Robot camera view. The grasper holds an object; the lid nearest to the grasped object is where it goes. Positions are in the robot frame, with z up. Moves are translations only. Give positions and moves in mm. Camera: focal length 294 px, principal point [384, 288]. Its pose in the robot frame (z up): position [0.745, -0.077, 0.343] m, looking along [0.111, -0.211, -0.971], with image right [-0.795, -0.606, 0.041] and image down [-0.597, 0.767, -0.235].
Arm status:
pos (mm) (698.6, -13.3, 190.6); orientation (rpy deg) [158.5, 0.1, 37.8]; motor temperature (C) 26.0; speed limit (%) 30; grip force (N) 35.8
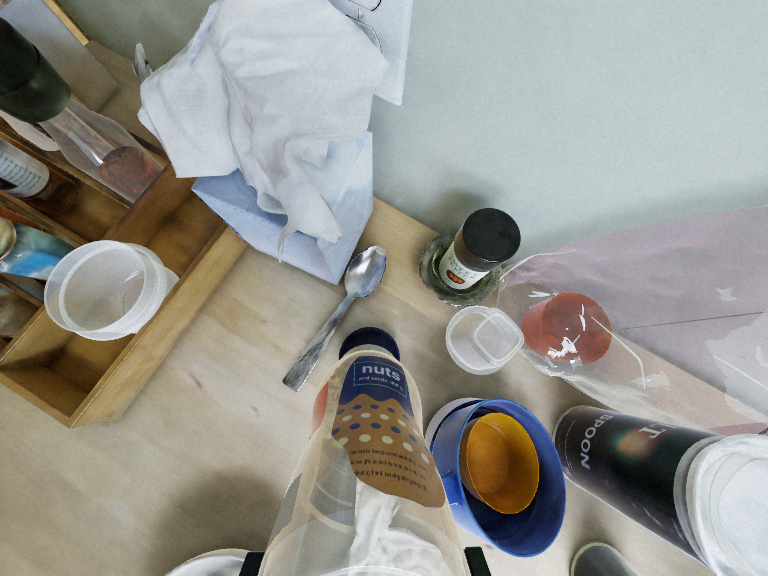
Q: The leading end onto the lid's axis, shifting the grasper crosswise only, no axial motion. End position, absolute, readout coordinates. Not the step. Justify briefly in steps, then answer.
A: Now at (698.6, -13.3, 190.6)
Move by (8.9, -12.9, 0.0)
x: 698.6 + 8.9 = 707.5
y: -13.3 - 12.9 = -26.2
z: 190.6 + 0.0 = 190.6
Answer: (707.5, -26.2, 190.6)
